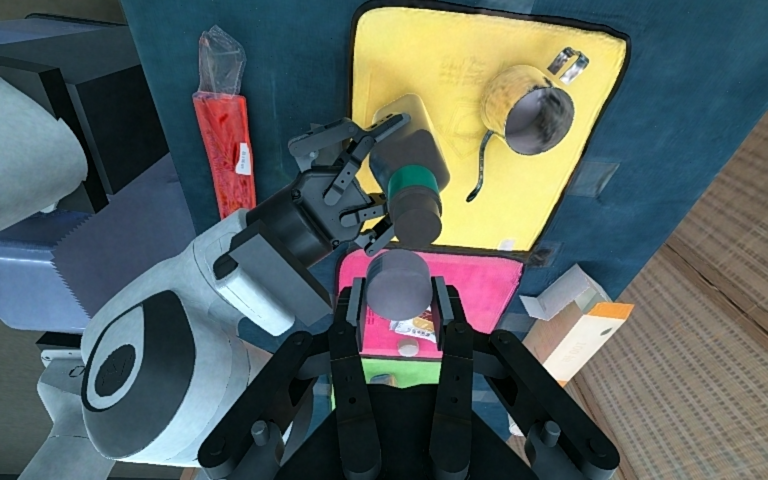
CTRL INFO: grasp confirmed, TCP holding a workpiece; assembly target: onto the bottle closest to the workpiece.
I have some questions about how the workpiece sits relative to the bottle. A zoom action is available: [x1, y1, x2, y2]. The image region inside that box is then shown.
[330, 210, 470, 350]
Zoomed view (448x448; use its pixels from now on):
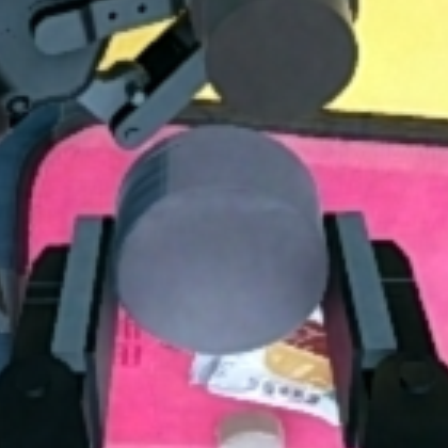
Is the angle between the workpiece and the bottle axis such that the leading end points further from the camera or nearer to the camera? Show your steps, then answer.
If it were straight, the workpiece would be seen about 44° from end-on
It's seen about 37° from end-on
Its tail end leans 44 - 37 = 7° nearer to the camera, so its leading end points further from the camera
Answer: Further
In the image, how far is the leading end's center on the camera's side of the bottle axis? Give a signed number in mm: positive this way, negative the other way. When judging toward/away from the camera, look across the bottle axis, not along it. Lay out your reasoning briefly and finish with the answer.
Leading end at x=217, y=210, bottle at x=281, y=61
Gap along the axis ≈ 27.8 mm
Pushed straight on, it lands at x=212, y=118
Its miss has a component of 50.1 px further from the camera
Scale that way ≈ 3.77 px/mm
Offset = 50.1 / 3.77 = 13.3 mm
Answer: -13.3
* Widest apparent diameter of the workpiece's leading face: 205 px
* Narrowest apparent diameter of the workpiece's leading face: 164 px
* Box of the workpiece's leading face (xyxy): [115, 123, 320, 288]
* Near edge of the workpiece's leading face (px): x=206, y=124
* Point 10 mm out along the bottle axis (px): x=285, y=91
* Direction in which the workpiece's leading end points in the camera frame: [0.01, -0.51, 0.86]
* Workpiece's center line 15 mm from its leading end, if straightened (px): x=220, y=268
